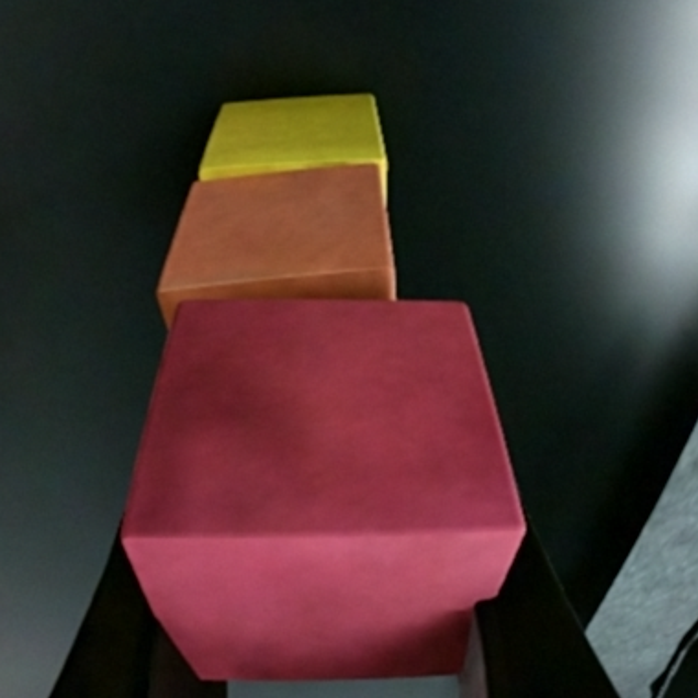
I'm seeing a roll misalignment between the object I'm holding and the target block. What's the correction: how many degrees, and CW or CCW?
7° CCW
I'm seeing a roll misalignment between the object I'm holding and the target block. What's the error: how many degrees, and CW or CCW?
7° CW
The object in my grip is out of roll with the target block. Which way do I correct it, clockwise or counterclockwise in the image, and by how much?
Counterclockwise, by 7°.
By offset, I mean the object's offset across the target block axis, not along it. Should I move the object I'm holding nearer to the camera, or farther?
I should move it farther.
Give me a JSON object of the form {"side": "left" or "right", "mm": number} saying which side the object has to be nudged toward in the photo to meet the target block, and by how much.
{"side": "left", "mm": 5}
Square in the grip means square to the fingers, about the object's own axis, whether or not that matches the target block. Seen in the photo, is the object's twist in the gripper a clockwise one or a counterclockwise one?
It's a clockwise twist.
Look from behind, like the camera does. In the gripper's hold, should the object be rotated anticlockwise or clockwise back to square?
It should be rotated anticlockwise by 7 degrees.
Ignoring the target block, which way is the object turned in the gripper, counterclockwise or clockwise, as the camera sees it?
It's turned clockwise in the gripper.
